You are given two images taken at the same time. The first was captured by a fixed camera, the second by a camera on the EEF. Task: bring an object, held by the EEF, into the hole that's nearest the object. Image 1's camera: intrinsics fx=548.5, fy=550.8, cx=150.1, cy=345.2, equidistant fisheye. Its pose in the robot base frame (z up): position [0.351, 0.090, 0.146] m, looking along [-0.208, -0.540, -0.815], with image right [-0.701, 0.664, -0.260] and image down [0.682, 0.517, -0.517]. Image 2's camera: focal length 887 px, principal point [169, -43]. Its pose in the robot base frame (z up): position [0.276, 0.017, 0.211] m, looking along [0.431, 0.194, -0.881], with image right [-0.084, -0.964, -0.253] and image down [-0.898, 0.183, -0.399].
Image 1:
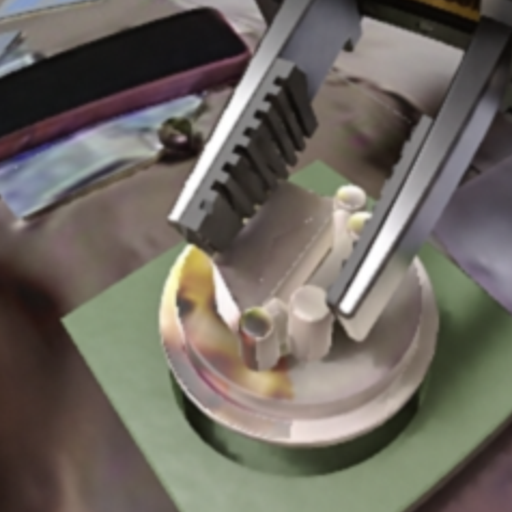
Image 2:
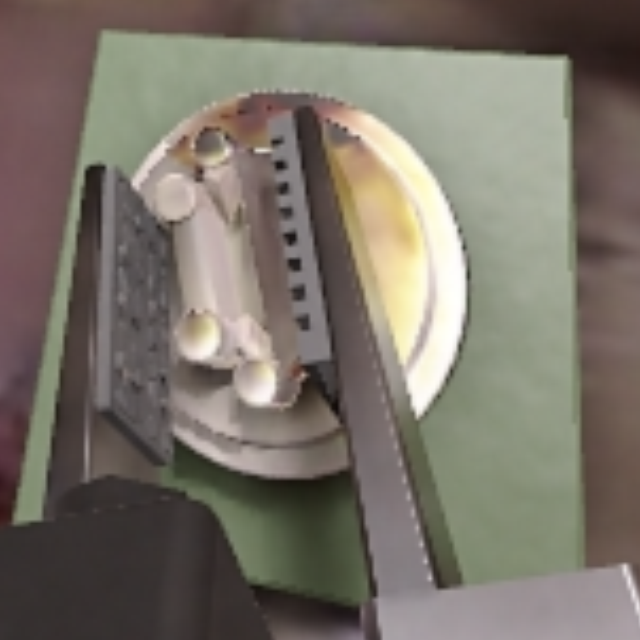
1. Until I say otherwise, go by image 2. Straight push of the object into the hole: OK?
No. Tilt the object's rear end 5° right, pivoting on its leading end. Then slide it straight in.
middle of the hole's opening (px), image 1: [299, 347]
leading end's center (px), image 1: [299, 313]
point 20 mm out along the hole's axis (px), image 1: [296, 303]
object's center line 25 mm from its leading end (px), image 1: [300, 251]
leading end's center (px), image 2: [278, 270]
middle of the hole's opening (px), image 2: [287, 271]
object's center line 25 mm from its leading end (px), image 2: [243, 253]
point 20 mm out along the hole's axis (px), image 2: [272, 262]
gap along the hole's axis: 14.5 mm
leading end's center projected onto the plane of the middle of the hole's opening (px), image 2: [289, 276]
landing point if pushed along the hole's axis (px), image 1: [301, 344]
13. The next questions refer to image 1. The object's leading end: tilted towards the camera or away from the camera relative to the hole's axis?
away
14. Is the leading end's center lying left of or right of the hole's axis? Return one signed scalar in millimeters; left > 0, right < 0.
-0.5
